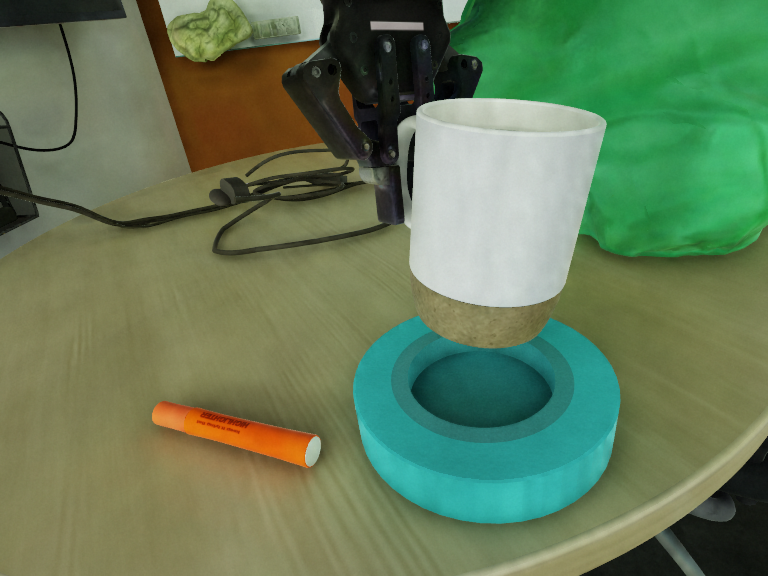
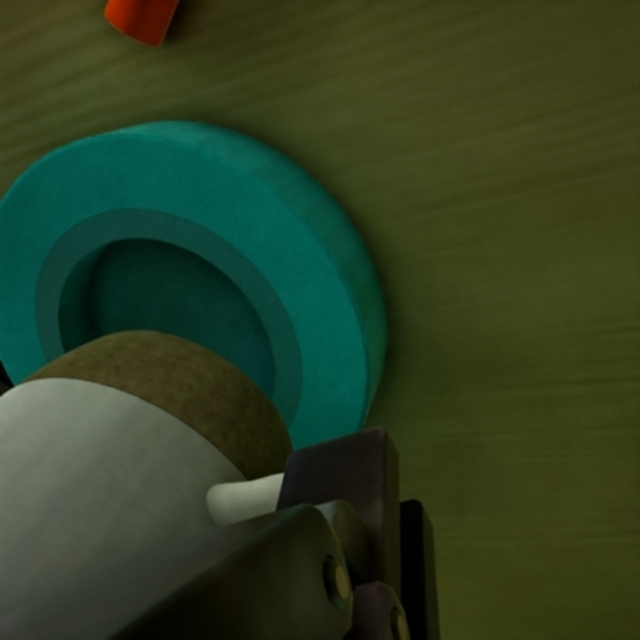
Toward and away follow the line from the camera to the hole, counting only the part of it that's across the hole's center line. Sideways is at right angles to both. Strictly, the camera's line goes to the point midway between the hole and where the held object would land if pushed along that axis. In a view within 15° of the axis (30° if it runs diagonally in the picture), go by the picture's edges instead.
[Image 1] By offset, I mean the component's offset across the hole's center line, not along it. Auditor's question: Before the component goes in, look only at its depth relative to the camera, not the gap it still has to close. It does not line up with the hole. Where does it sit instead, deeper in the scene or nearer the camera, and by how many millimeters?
Deeper in the scene, 23.1 mm

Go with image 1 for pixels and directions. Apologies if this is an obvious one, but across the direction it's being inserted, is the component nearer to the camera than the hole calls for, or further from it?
further

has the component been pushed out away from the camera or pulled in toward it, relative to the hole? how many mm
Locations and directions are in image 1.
pushed out away from the camera, 23.1 mm

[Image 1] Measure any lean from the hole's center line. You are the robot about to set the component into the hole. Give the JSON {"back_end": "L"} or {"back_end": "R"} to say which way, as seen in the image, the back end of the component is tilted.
{"back_end": "R"}

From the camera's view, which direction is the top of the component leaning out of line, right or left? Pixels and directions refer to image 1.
Right
